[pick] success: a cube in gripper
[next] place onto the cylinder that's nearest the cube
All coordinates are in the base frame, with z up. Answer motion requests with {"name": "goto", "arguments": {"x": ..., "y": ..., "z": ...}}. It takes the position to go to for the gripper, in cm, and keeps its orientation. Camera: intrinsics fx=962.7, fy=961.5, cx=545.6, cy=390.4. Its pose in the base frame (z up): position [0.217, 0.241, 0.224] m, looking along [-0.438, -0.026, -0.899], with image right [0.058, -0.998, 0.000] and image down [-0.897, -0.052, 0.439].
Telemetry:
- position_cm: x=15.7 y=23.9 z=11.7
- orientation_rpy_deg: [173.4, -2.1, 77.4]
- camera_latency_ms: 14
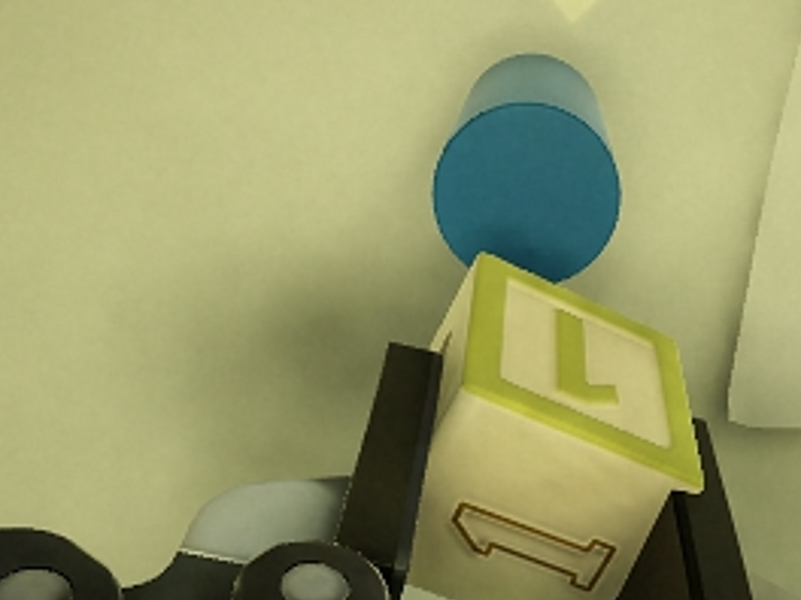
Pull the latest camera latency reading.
14 ms

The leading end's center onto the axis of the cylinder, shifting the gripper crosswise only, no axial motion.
{"name": "goto", "arguments": {"x": 17.6, "y": 24.1, "z": 11.7}}
